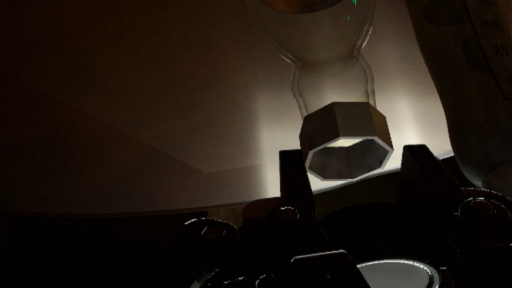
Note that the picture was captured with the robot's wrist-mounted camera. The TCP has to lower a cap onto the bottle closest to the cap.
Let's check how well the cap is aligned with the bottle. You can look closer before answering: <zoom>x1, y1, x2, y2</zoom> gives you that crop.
<zoom>220, 28, 480, 288</zoom>
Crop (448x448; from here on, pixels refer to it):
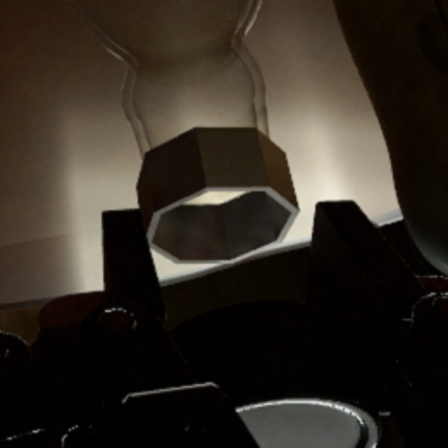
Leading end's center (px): (246, 357)
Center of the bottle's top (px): (220, 227)
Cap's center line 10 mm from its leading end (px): (258, 411)
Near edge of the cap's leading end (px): (235, 299)
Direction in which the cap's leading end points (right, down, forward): [-0.06, -0.75, 0.66]
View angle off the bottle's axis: 60.0°
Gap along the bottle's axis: 30 mm
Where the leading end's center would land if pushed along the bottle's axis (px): (218, 208)
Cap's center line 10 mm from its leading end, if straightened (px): (257, 414)
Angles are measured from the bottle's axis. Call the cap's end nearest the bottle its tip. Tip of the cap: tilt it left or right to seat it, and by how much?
Right by 1.7°
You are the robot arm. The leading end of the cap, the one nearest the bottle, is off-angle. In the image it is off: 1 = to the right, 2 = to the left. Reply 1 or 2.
2
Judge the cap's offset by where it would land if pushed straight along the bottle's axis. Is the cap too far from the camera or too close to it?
Too close to the camera, by 7 mm.
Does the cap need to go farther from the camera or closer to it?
Farther from the camera, by 7 mm.
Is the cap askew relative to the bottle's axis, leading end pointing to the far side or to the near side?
Far side
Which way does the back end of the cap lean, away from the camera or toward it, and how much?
Toward the camera, 8.3 degrees.
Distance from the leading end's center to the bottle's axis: 7 mm
